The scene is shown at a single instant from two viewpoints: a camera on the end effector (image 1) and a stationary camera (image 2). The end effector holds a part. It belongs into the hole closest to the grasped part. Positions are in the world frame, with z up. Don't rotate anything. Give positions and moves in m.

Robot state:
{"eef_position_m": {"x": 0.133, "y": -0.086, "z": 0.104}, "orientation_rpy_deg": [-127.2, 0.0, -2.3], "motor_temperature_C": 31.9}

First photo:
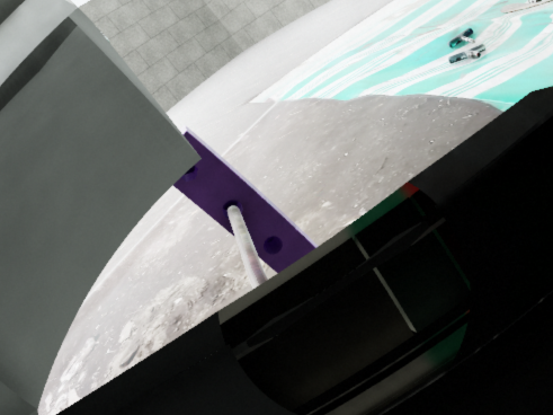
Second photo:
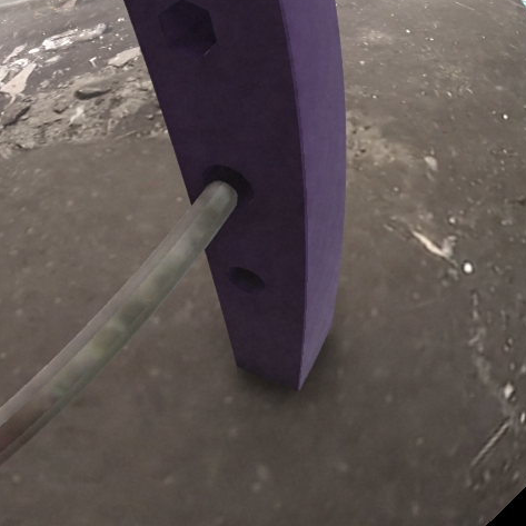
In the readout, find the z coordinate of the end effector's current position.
0.104 m
